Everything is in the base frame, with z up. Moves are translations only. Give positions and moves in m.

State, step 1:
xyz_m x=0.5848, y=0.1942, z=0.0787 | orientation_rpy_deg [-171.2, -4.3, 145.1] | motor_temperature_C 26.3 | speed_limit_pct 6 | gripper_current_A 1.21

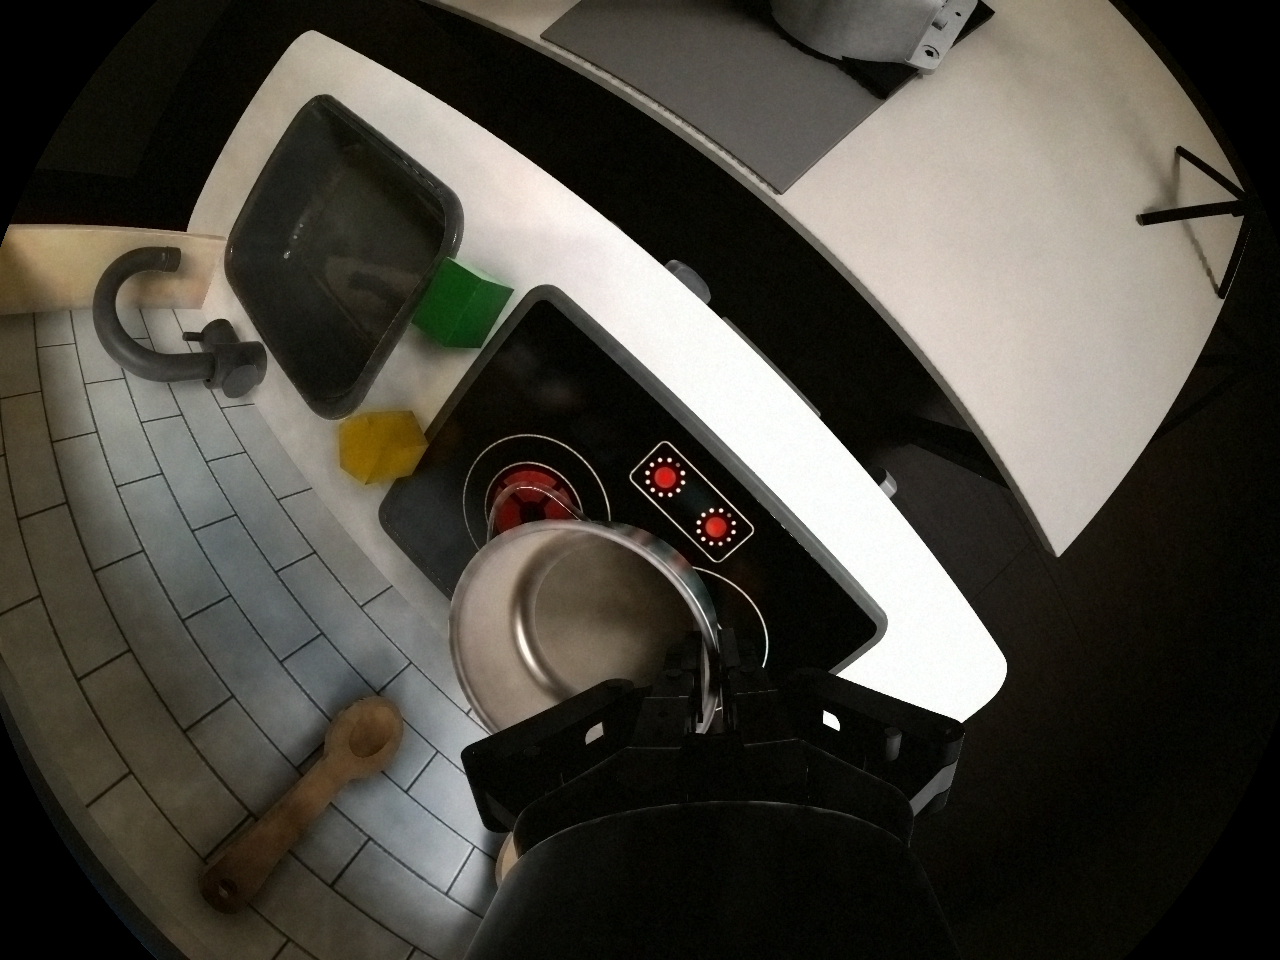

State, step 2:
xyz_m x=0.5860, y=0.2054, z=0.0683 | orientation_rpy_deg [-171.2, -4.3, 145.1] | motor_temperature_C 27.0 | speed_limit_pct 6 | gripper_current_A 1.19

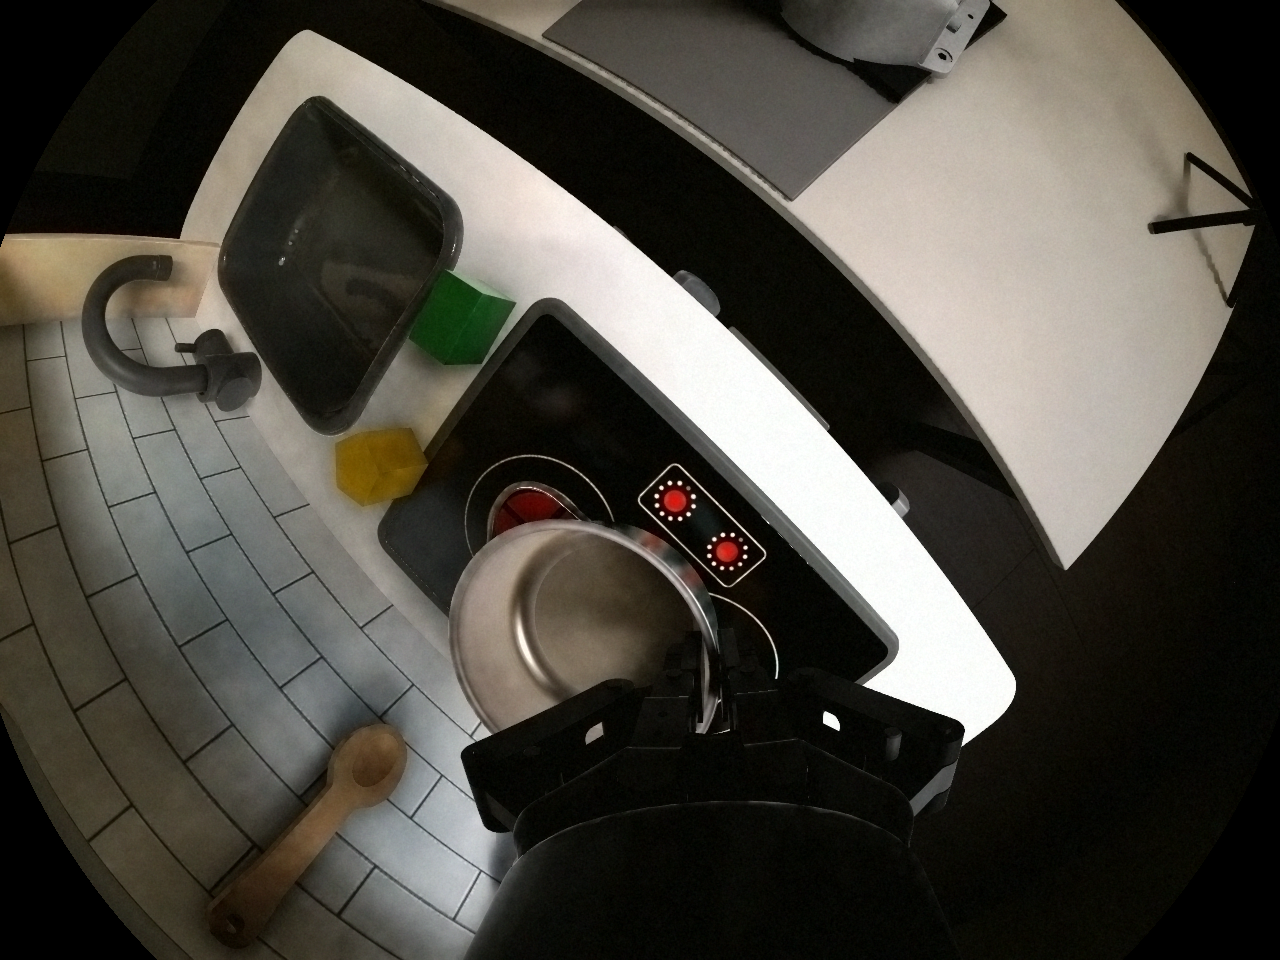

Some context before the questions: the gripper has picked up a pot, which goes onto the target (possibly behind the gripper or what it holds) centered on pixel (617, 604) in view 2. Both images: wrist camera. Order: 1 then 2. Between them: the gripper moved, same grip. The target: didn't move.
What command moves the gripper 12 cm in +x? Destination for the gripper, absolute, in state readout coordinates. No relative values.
x=0.7060, y=0.2054, z=0.0683

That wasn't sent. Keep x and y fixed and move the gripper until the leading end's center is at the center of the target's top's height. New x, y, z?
x=0.5860, y=0.2054, z=0.0470

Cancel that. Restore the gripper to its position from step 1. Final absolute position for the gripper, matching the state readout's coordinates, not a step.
x=0.5848, y=0.1942, z=0.0787

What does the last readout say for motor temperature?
27.0 C
